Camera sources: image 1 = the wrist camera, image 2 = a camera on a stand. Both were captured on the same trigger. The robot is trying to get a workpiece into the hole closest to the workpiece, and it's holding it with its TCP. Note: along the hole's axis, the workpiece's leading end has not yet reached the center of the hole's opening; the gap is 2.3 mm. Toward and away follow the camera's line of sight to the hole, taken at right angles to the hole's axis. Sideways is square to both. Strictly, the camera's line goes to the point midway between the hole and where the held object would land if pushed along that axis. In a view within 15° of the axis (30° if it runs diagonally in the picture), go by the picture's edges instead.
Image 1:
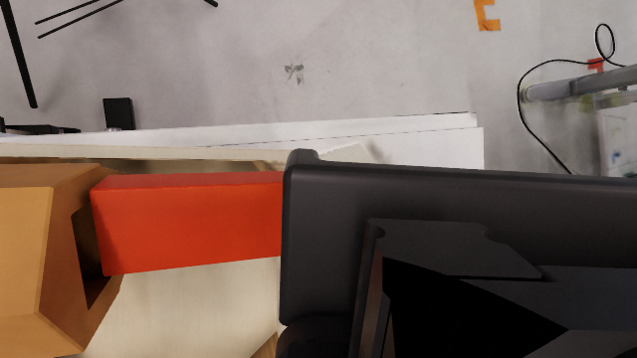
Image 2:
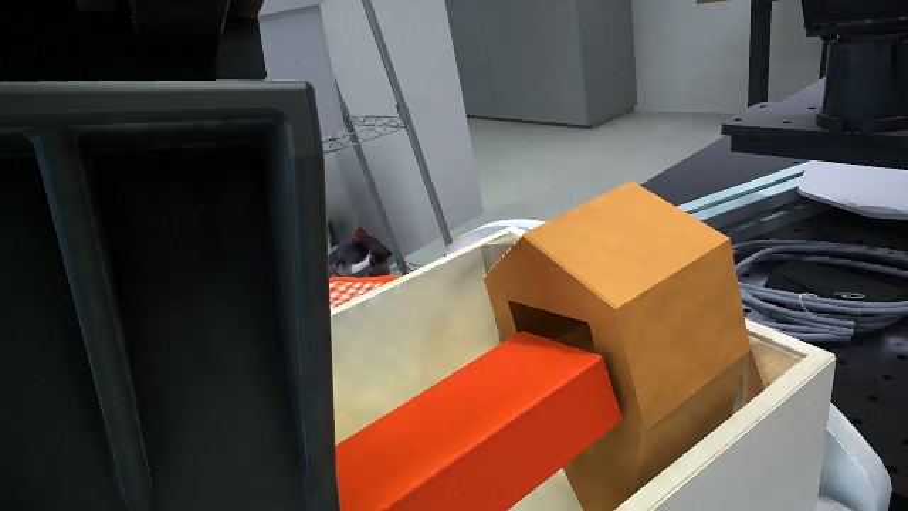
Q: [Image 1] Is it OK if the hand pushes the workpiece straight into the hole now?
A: Not yet. Move the workpiece 7.6 mm toward the bottom of the picture and 1.3 mm nearer to the camera. Then push it straight in.
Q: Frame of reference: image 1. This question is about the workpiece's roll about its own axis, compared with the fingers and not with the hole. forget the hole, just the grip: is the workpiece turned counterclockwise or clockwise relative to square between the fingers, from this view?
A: clockwise
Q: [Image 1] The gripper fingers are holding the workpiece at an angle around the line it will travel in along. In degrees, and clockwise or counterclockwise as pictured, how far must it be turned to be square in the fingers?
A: 3 degrees, counterclockwise
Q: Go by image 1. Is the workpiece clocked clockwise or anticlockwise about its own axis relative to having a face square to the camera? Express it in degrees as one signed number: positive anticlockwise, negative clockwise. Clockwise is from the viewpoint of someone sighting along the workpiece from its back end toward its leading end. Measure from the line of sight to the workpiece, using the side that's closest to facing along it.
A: +23
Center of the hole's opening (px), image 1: [93, 250]
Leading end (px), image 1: [105, 224]
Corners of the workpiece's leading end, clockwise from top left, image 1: [87, 189], [108, 174], [119, 250], [102, 277]
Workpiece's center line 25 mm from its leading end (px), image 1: [193, 218]
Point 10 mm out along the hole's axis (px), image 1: [132, 246]
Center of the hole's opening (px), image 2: [553, 343]
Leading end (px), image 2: [569, 371]
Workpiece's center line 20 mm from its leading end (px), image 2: [499, 419]
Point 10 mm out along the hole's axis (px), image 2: [520, 363]
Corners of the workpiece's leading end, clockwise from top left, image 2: [522, 329], [603, 354], [624, 421], [541, 385]
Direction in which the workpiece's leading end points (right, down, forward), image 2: [0.81, -0.41, 0.41]
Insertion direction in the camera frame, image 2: [0.82, -0.39, 0.42]
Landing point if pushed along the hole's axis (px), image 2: [576, 366]
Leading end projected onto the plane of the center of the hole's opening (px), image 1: [96, 224]
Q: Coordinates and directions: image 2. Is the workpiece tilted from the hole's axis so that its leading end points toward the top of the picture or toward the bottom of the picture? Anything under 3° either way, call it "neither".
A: neither
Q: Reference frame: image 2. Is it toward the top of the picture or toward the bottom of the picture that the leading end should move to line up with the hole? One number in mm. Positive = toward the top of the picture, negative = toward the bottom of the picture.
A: +7.0
